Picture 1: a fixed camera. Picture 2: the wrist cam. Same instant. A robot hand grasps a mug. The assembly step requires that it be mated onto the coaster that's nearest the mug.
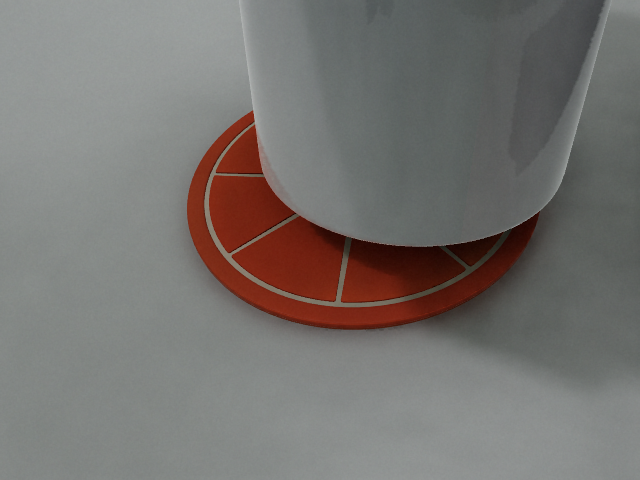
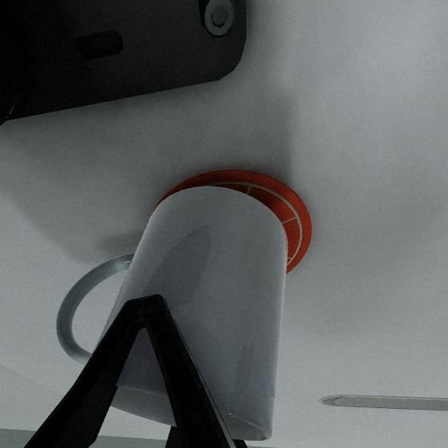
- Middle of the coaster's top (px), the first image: [358, 177]
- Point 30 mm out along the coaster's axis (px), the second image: [225, 285]
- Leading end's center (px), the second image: [216, 243]
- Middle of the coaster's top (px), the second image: [226, 246]
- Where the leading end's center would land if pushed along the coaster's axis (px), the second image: [216, 231]
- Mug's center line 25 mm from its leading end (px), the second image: [207, 278]
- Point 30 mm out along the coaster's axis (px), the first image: [351, 89]

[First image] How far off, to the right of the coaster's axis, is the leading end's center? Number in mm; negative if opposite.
13.8

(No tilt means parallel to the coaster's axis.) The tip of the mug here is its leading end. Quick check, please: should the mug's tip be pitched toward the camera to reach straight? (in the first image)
No

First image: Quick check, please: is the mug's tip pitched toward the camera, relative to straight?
Yes

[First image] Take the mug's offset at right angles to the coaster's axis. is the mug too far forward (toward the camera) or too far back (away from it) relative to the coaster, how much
too far forward, 3.0 mm

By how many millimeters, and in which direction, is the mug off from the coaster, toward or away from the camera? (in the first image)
3.0 mm toward the camera

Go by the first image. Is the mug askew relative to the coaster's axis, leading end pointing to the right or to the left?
Left
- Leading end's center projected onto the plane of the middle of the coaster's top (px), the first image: [408, 182]
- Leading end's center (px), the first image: [408, 155]
